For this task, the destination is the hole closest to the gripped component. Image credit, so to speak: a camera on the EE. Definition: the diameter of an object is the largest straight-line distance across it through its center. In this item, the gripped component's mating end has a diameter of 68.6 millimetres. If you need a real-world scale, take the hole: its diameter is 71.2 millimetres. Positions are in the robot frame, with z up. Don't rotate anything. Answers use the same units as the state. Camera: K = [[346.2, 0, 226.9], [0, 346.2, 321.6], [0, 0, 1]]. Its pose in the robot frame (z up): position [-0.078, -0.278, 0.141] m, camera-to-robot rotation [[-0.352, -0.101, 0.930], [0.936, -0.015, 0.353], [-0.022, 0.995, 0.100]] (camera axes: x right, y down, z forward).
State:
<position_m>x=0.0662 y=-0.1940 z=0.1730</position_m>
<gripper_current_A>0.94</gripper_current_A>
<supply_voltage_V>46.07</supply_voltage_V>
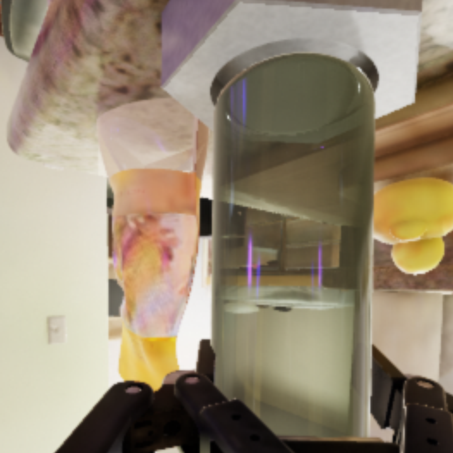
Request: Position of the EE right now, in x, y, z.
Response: x=0.0662 y=-0.1940 z=0.1730

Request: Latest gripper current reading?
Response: 0.94 A
